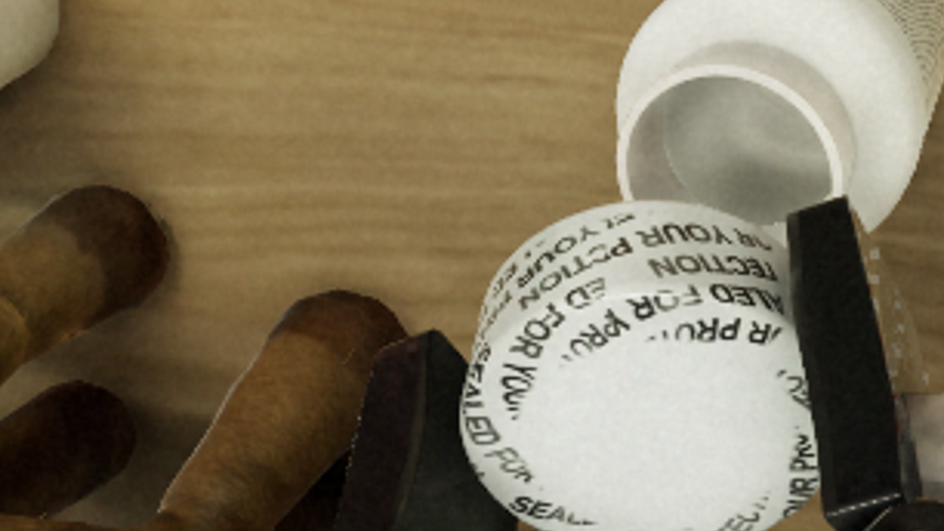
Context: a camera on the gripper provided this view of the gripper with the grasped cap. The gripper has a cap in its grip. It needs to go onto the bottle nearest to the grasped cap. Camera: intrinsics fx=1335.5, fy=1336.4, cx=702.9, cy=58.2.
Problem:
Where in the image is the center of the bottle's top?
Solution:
(727, 176)

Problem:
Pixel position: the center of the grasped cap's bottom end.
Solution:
(651, 325)

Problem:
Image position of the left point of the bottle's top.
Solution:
(614, 163)

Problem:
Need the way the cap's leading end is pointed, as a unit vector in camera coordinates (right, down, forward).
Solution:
[-0.02, -0.54, 0.84]

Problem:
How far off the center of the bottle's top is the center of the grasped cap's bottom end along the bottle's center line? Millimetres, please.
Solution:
32.6 mm

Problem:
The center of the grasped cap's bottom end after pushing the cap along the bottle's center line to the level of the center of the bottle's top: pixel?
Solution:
(727, 206)

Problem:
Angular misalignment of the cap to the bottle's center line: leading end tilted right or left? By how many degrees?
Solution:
left, 17°

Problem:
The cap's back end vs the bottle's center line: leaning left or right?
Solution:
right

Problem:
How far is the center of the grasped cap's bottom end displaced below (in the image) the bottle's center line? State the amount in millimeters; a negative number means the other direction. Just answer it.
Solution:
4.4

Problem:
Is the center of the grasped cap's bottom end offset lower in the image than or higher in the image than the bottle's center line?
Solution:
lower

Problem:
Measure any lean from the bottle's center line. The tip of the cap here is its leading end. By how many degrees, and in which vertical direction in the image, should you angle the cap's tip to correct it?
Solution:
14° down

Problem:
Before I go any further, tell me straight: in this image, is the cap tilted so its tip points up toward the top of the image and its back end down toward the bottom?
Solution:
Yes
